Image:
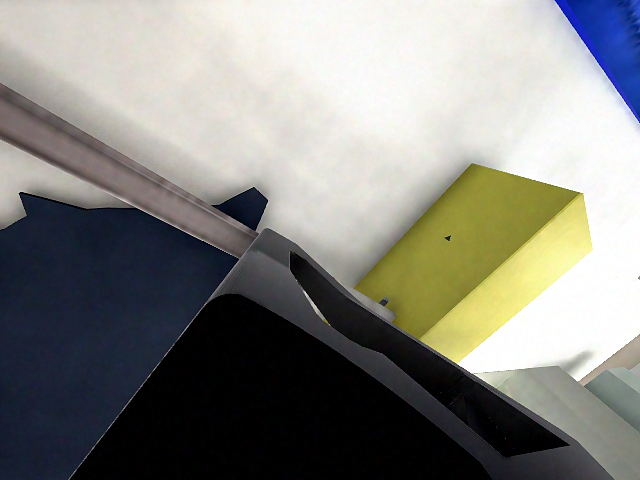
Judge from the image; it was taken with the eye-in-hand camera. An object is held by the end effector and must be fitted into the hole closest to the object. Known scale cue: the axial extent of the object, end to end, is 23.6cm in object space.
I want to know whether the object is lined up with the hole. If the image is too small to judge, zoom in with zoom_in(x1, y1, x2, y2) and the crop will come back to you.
zoom_in(330, 290, 430, 390)
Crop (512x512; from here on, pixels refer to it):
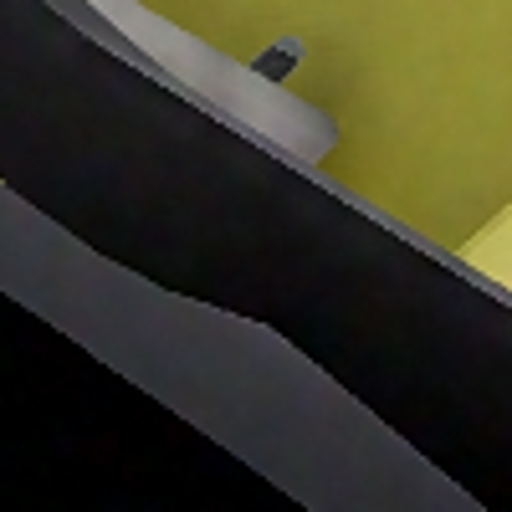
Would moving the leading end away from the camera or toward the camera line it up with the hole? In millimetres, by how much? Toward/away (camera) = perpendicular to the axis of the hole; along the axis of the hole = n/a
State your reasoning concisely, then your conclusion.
Leading end at (302, 163), hole at (251, 85)
Gap along the axis ≈ 0.3 mm
Pushed straight in, it lands at (304, 164)
Its miss has a component of 79.2 px toward the camera
Scale that way ≈ 8.6 px/mm
Offset = 79.2 / 8.6 = 9.2 mm
Answer: 9.2 mm away
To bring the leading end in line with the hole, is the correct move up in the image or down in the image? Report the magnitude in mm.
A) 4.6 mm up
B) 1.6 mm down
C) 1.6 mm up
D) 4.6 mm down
A
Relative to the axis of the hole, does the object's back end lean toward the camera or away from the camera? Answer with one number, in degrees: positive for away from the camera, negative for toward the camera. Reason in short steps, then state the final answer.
If it were straight, the object would be seen about 34° from end-on
It's seen about 38° from end-on
Its back end leans 38 - 34 = 4° away from the camera, so its leading end points toward the camera
Answer: 4
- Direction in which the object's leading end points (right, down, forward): [0.73, 0.49, 0.49]
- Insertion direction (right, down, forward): [0.71, 0.45, 0.55]
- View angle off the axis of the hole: 37°
